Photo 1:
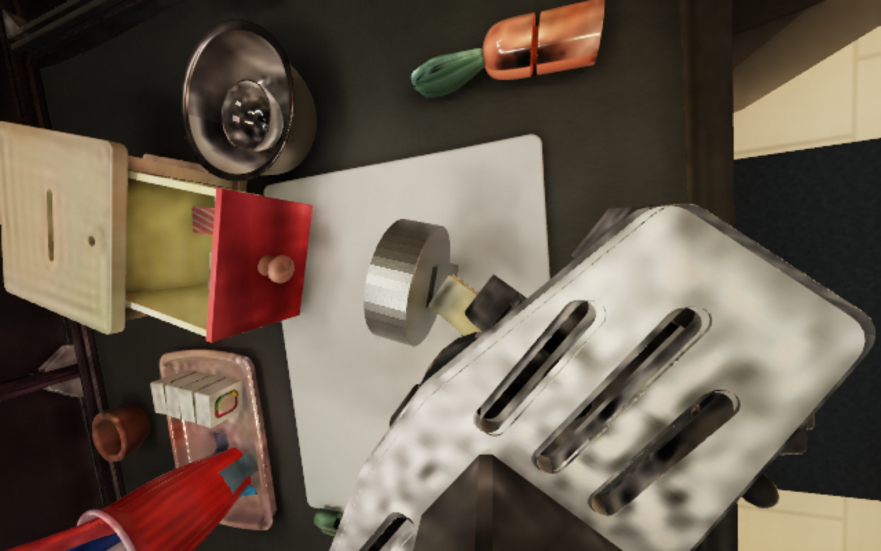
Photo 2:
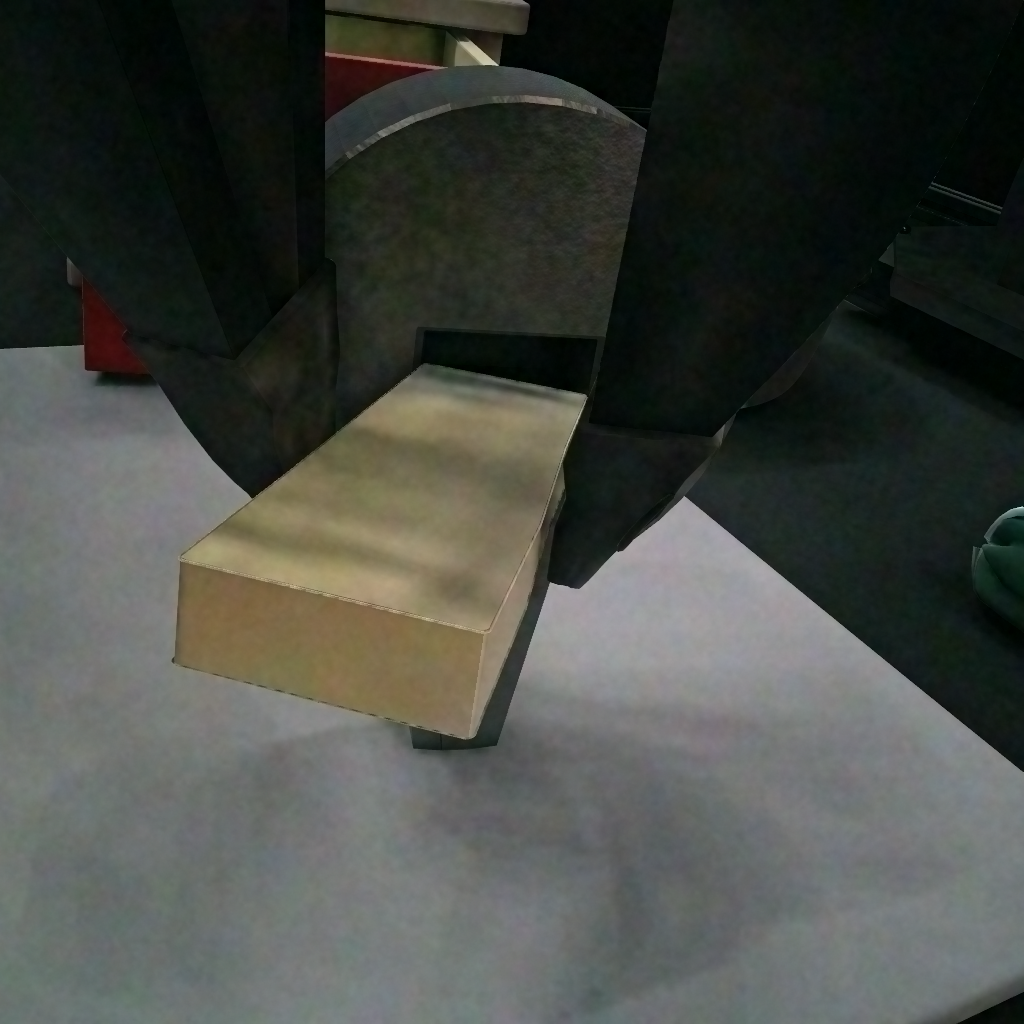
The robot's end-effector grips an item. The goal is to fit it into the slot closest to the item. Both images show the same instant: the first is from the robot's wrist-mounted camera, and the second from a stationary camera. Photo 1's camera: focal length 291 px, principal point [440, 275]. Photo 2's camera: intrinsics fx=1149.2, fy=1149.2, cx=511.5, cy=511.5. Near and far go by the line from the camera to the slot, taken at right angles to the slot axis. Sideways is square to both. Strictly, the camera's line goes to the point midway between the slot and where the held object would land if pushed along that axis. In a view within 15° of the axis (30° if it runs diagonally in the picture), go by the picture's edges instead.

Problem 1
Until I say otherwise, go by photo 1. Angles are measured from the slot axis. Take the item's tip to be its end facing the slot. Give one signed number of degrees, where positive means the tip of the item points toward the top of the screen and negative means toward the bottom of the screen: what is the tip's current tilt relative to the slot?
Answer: 24
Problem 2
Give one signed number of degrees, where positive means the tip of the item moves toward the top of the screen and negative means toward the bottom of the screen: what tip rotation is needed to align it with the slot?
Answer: -24
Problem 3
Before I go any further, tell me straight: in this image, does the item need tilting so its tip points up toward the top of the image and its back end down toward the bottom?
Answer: No
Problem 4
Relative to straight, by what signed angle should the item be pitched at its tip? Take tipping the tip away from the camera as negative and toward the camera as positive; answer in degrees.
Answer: +2°
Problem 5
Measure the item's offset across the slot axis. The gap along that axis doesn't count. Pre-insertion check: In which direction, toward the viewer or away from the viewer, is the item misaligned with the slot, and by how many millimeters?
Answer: Away from the viewer, 4.5 mm
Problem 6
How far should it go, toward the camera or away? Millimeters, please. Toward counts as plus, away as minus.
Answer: +4.5 mm
